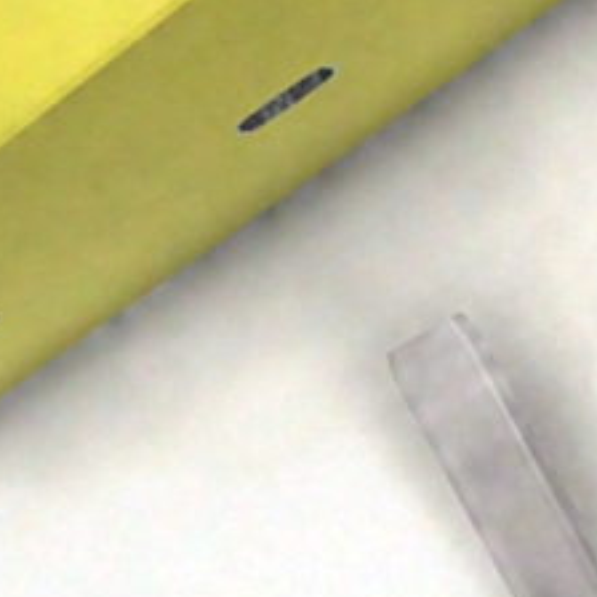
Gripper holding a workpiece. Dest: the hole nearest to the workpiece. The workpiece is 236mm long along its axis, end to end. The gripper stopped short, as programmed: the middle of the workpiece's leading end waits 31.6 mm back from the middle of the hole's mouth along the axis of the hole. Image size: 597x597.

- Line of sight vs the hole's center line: 66 degrees
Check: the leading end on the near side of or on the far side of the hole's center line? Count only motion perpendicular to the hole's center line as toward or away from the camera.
Near side
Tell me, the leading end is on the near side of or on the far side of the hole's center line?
Near side
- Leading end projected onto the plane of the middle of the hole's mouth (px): (282, 88)
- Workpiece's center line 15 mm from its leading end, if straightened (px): (491, 450)
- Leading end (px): (423, 333)
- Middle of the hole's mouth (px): (285, 100)
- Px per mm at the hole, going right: 8.9
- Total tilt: 3 degrees
